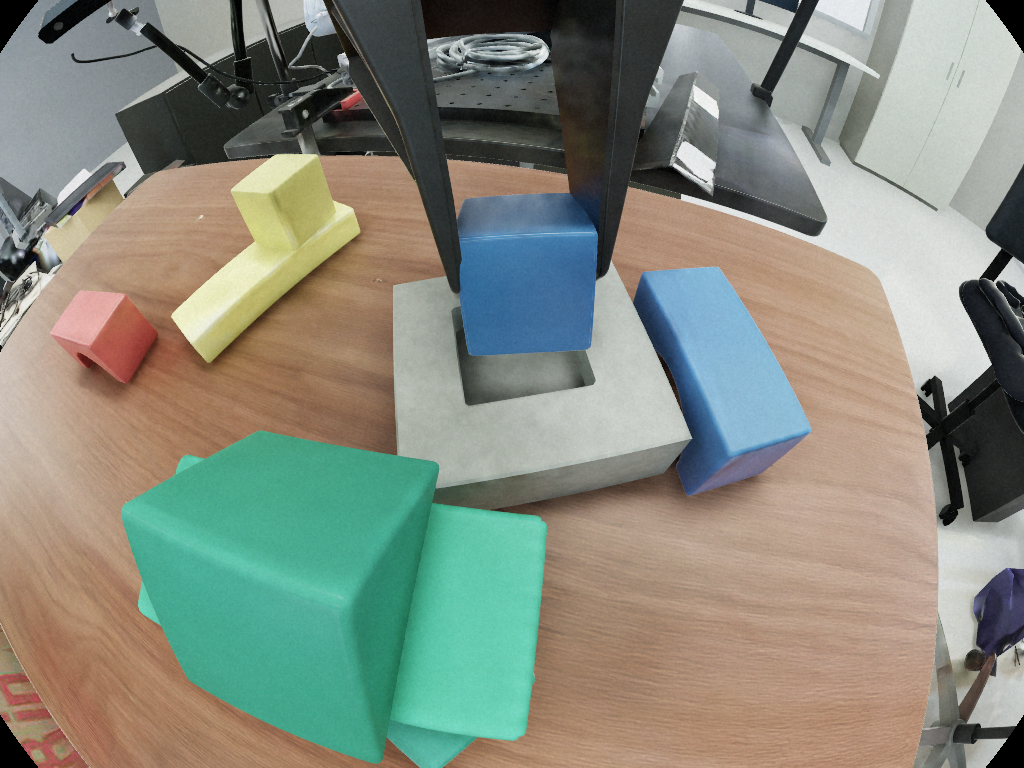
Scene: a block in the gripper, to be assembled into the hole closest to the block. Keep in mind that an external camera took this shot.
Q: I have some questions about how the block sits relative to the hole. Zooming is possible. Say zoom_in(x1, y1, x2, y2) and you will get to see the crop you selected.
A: zoom_in(360, 120, 720, 480)
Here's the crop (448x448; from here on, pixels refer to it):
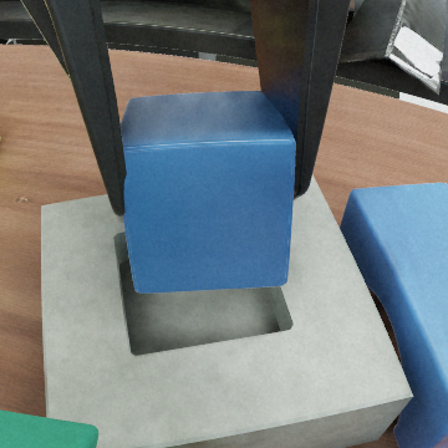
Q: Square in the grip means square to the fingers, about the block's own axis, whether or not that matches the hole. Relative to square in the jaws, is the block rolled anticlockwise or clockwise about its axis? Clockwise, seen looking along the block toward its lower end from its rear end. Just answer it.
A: clockwise
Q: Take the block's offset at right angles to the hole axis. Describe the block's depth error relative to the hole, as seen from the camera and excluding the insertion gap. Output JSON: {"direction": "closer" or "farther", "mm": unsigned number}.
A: {"direction": "farther", "mm": 3.0}
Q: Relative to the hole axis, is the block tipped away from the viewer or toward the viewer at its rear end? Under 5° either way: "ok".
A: away
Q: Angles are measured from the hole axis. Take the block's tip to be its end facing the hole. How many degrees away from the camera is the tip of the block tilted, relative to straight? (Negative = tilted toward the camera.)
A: -15°
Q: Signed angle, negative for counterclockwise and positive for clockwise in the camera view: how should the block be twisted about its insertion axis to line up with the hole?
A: -9°
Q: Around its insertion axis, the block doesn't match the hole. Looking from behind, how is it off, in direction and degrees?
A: Clockwise by 9°
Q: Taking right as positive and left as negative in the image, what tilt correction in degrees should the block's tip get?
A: -3°
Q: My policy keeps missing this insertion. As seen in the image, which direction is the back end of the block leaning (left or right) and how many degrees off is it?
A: Left, 3 degrees
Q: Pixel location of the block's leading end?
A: [208, 249]
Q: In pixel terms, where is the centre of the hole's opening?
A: [198, 277]
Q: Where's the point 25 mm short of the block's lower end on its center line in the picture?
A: [203, 135]
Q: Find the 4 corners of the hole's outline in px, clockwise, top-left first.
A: [113, 233], [253, 213], [295, 329], [129, 356]
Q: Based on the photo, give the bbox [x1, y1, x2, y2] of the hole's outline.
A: [113, 213, 295, 356]
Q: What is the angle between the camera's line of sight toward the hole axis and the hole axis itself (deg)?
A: 38°
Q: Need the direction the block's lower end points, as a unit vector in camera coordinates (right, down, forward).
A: [0.06, 0.74, 0.67]
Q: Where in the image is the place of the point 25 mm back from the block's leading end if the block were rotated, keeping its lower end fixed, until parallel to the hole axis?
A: [210, 153]
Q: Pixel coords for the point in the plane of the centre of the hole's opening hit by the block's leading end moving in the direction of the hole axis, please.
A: [207, 266]
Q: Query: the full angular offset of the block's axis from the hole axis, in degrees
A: 15°
